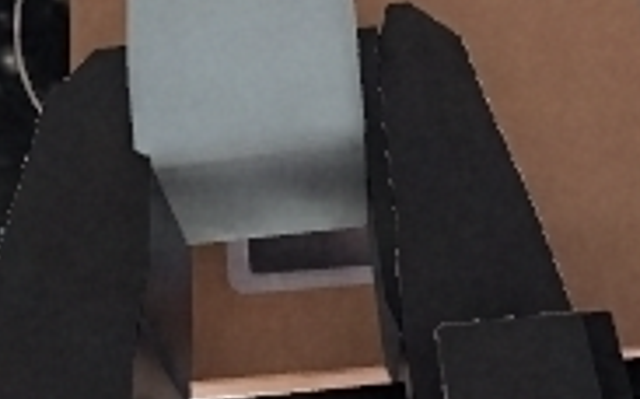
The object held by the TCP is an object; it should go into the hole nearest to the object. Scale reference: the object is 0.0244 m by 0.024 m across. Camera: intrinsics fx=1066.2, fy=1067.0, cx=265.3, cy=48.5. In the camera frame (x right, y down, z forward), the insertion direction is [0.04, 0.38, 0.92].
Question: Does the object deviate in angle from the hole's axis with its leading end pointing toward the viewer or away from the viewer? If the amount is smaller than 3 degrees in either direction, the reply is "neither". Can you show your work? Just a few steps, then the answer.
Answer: If it were straight, the object would be seen about 18° from end-on
It's seen about 26° from end-on
Its tail end leans 26 - 18 = 8° away from the viewer, so its leading end points toward the viewer
Answer: toward
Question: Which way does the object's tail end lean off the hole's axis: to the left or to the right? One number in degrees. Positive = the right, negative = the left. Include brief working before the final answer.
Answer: Leading end at [264, 147]
20 mm back along its center line: [245, 67]
If it were straight, that would be at [257, 90]
The difference has a component of 11.9 px to the left
At about 9.43 px/mm, that's 11.9 / 9.43 = 1.3 mm
Its tail end leans asin(1.3 / 20) = 4° that way, so its leading end points to the right
Answer: -4
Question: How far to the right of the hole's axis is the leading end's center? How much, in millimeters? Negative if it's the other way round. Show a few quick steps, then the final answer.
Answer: Leading end at [264, 147], hole at [333, 174]
Gap along the axis ≈ 27.2 mm
Pushed straight in, it lands at [272, 203]
Its miss has a component of 62.4 px to the left
Scale that way ≈ 6.81 px/mm
Offset = 62.4 / 6.81 = 9.2 mm
Answer: -9.2
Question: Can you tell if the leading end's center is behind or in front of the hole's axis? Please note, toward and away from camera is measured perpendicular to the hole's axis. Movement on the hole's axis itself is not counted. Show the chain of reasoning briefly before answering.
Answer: Leading end at [264, 147], hole at [333, 174]
Gap along the axis ≈ 27.2 mm
Pushed straight in, it lands at [272, 203]
Its miss has a component of 27.9 px toward the viewer
Scale that way ≈ 6.64 px/mm
Offset = 27.9 / 6.64 = 4.2 mm
Answer: in front
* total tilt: 9 degrees
